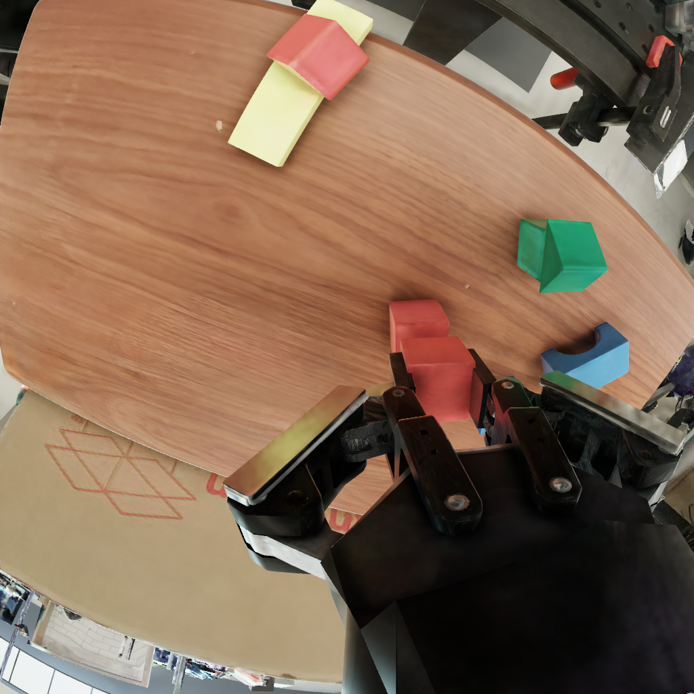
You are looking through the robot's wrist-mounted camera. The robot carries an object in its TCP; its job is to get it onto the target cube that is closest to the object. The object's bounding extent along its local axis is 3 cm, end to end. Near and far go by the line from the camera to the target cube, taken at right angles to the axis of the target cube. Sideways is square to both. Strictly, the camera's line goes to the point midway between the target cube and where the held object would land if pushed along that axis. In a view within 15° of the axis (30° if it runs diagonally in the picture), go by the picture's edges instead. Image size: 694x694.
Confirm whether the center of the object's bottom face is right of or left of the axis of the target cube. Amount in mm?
right, 0.3 mm

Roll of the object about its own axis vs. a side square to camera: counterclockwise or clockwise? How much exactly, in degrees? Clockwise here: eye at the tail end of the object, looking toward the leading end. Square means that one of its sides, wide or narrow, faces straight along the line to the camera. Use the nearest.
clockwise, 23°

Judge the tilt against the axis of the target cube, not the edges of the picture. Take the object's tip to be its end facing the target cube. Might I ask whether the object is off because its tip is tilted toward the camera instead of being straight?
No

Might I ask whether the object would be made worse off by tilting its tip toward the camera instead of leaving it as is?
No
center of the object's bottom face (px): (428, 363)
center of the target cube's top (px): (422, 347)
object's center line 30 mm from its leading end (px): (440, 393)
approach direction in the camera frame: [0.00, -0.50, 0.86]
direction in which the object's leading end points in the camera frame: [0.03, -0.38, 0.93]
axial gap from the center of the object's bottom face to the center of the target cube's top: 15.7 mm
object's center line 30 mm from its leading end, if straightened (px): (441, 401)
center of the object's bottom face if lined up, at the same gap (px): (427, 363)
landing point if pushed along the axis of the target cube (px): (423, 347)
